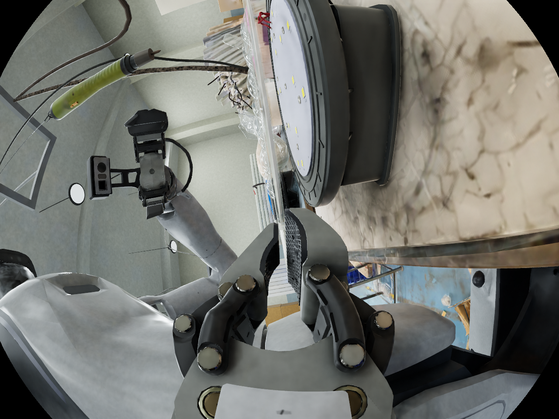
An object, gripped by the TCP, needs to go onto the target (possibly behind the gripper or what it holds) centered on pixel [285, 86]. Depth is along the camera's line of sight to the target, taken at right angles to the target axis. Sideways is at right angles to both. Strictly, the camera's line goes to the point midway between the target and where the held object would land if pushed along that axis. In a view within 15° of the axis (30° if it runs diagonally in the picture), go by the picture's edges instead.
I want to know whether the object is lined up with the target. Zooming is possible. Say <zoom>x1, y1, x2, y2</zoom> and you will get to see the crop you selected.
<zoom>110, 0, 440, 330</zoom>
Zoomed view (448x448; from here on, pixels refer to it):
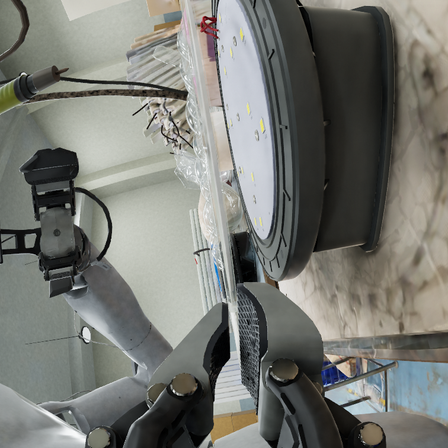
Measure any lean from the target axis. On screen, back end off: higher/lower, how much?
Higher, 2°
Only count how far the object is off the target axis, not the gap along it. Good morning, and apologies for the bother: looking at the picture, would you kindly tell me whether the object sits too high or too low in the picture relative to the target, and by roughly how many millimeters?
Too low, by 14.6 mm
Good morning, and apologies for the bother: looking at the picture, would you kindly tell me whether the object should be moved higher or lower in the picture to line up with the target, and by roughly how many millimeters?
Higher, by 14.6 mm
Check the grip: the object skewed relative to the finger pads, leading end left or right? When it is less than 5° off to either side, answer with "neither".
right
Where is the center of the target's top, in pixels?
(237, 117)
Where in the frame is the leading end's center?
(209, 145)
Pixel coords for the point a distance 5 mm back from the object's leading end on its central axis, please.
(201, 146)
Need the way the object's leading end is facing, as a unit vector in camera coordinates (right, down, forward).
[0.99, -0.16, 0.01]
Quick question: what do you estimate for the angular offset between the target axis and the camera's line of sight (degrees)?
82
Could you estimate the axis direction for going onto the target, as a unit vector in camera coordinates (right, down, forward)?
[0.98, -0.19, 0.01]
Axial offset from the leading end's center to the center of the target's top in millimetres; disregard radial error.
19.5 mm
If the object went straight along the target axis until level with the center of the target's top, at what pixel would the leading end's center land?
(241, 139)
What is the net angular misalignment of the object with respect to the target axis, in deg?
2
